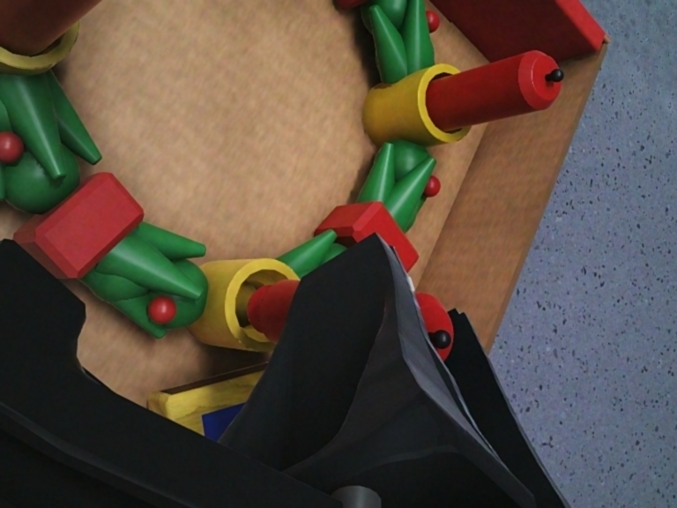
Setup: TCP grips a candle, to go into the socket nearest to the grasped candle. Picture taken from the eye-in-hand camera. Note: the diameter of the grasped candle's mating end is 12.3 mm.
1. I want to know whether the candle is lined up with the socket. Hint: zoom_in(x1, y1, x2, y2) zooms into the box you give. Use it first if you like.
zoom_in(200, 230, 360, 390)
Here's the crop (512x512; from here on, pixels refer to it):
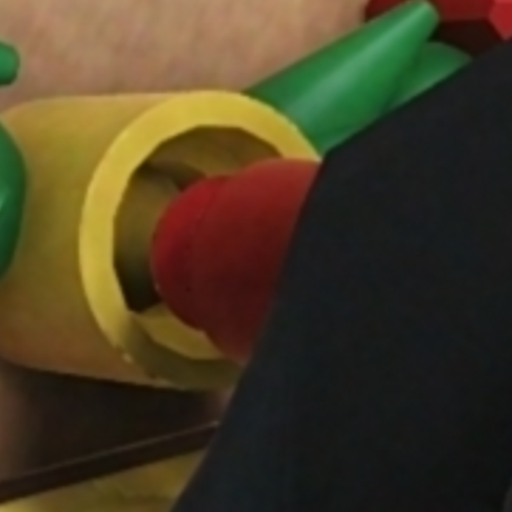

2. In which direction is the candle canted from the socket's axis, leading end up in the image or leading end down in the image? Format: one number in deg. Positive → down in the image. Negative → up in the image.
-3.3

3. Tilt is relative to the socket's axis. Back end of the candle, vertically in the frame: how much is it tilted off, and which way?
3.3°, down

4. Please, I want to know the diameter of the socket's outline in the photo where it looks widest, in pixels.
234 px

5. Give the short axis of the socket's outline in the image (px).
200 px

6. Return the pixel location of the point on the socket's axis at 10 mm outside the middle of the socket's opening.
[282, 245]

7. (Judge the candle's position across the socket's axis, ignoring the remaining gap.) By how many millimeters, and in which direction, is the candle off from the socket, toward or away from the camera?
2.8 mm toward the camera

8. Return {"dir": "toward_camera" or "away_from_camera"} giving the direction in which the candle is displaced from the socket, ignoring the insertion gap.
{"dir": "toward_camera"}

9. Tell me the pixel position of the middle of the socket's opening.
[215, 241]

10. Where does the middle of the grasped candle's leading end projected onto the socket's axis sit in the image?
[243, 243]

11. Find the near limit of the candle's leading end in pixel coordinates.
[143, 249]

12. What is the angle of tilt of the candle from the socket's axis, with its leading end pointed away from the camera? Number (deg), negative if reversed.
+0.5

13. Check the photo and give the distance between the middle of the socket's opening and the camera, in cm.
20.3 cm

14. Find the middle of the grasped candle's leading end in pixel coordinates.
[212, 252]
